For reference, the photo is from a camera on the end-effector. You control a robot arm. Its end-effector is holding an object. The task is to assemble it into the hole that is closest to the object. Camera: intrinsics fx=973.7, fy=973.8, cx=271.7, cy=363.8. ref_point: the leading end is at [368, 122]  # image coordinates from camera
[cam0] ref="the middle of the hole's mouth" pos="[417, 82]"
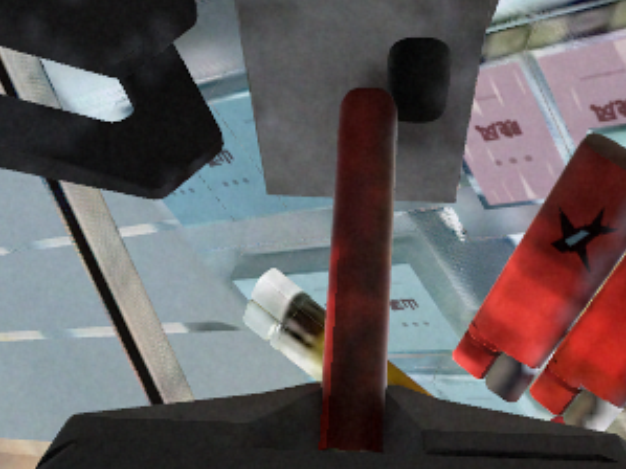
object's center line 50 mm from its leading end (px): [354, 382]
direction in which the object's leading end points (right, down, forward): [0.08, -0.94, 0.34]
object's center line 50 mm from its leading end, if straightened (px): [349, 380]
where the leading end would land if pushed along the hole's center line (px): [370, 101]
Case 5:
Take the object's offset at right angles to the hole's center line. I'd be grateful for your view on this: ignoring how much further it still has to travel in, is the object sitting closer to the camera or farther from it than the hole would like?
farther
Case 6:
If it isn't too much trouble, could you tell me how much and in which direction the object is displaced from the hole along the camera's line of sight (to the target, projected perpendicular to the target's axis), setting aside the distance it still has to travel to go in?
6.0 mm away from the camera
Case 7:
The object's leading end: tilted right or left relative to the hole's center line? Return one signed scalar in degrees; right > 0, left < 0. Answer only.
-1
